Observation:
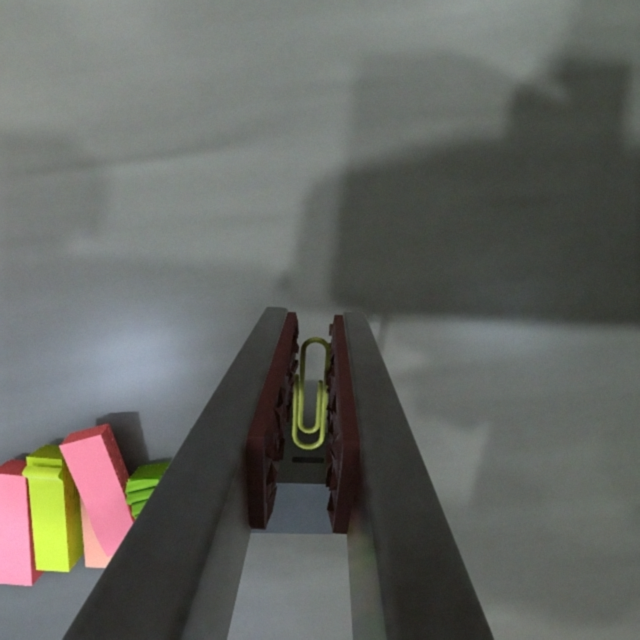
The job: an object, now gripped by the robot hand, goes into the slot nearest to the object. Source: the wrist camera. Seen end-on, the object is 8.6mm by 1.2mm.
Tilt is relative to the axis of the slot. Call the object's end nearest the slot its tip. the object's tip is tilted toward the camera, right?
yes
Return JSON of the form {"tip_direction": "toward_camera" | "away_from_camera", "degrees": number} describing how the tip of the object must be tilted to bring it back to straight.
{"tip_direction": "away_from_camera", "degrees": 4}
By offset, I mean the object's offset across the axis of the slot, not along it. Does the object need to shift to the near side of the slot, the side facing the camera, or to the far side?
far
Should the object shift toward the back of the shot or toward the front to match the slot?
Toward the back
